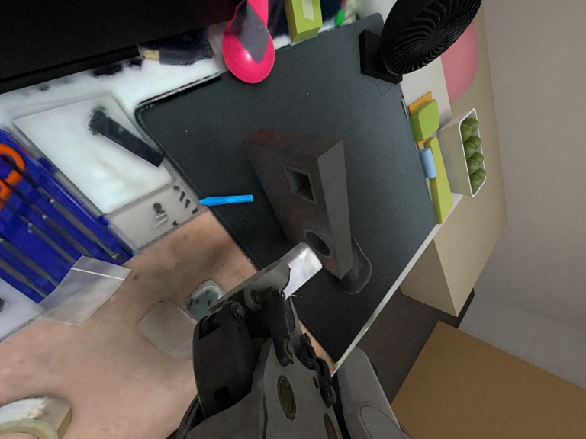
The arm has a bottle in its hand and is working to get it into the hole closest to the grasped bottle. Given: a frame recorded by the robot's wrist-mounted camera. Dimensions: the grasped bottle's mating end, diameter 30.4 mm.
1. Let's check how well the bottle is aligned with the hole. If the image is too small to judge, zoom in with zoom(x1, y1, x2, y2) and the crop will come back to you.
zoom(250, 180, 350, 280)
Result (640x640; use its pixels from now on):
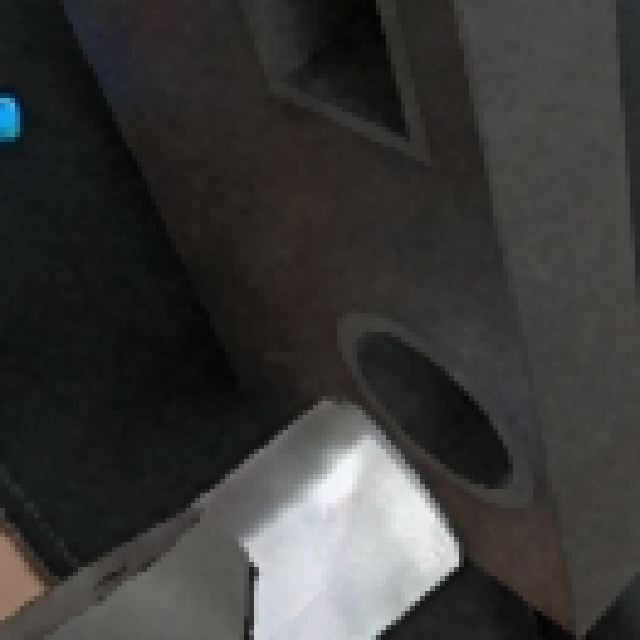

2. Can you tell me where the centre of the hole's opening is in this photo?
(430, 410)

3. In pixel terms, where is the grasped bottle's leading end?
(400, 469)

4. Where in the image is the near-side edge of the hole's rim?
(457, 382)

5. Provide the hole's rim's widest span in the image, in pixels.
213

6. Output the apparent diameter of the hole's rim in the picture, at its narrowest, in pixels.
73

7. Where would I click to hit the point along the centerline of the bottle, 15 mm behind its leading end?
(321, 534)

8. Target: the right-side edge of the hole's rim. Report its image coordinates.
(507, 487)

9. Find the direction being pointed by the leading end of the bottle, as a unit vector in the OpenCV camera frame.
[0.78, -0.60, 0.18]

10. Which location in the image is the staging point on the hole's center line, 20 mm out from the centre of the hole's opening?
(340, 499)

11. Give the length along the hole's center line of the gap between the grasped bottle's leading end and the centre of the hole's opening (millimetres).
11.4

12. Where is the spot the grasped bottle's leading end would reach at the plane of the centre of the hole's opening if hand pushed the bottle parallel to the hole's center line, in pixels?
(451, 418)

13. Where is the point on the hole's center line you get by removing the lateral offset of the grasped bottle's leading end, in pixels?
(380, 460)

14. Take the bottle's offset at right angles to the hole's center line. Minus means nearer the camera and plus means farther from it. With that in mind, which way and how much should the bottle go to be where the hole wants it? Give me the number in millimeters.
+4.1 mm

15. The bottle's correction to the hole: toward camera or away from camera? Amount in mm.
Away from camera, 4.1 mm.

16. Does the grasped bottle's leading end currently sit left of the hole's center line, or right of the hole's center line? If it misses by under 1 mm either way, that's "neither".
right

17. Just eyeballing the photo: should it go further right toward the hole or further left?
It should go further left.

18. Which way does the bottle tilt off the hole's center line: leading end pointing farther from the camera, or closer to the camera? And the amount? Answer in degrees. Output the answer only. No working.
8.3° closer

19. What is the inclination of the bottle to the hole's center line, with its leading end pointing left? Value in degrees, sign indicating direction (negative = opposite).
-5.3
